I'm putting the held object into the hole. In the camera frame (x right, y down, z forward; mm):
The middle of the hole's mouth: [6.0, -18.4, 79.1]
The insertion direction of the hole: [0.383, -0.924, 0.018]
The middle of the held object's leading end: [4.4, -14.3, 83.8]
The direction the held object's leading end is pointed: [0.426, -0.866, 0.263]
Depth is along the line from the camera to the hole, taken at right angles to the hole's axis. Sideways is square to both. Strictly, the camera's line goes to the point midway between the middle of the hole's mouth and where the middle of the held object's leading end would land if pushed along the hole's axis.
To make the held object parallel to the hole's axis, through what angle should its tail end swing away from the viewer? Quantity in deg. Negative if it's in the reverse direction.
14

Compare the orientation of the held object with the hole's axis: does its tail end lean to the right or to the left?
left

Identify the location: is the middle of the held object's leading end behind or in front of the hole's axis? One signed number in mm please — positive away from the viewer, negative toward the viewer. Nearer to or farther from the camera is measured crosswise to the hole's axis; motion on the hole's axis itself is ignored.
4.7
